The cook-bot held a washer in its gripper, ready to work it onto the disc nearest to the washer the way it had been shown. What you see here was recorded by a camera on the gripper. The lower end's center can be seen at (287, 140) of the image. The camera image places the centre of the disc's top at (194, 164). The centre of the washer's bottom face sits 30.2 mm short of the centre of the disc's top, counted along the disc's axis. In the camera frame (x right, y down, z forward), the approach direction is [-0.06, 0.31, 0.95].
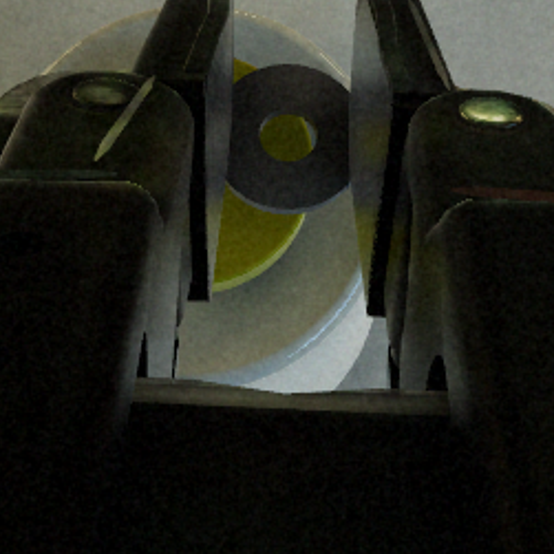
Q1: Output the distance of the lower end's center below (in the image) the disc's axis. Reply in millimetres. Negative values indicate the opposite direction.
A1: 4.0
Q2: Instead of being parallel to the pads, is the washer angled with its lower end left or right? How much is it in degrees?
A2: Can't tell exactly from this view: probably between 22 deg left and 10 deg right. A closer look or another angle would help.
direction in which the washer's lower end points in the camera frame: [-0.07, 0.43, 0.90]
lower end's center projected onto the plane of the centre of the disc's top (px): (282, 191)
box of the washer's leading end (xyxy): [210, 71, 364, 214]
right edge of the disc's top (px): (314, 165)
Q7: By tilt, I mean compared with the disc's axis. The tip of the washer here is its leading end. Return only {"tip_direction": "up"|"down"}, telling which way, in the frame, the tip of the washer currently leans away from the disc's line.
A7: {"tip_direction": "down"}
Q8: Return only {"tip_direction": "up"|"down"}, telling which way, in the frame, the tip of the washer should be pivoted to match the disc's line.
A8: {"tip_direction": "up"}
